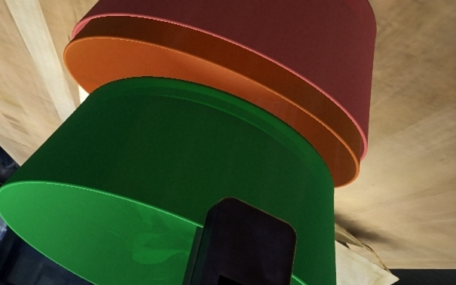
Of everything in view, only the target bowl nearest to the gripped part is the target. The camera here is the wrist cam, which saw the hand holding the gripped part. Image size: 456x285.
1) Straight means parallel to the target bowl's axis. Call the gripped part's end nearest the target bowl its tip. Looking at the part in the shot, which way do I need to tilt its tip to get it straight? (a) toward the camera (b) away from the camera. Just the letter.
a

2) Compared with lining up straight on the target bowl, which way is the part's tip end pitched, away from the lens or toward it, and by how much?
Away from the lens, 14°
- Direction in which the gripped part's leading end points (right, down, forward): [0.36, -0.84, 0.41]

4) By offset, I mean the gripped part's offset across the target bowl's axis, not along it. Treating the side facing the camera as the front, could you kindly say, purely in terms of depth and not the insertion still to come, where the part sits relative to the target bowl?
In front of it

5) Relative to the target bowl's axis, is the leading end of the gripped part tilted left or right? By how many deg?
Left, 1 degree
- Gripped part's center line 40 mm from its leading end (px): [165, 254]
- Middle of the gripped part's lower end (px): [204, 158]
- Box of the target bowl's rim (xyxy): [67, 37, 355, 186]
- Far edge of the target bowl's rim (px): [193, 154]
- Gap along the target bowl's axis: 14.6 mm
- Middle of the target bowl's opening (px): [205, 122]
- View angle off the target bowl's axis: 73 degrees

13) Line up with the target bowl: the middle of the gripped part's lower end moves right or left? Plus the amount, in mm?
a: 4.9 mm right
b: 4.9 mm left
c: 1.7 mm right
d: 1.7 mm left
b

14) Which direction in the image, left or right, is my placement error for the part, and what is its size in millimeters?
Right, 4.9 mm
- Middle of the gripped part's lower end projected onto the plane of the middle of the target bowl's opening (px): [218, 123]
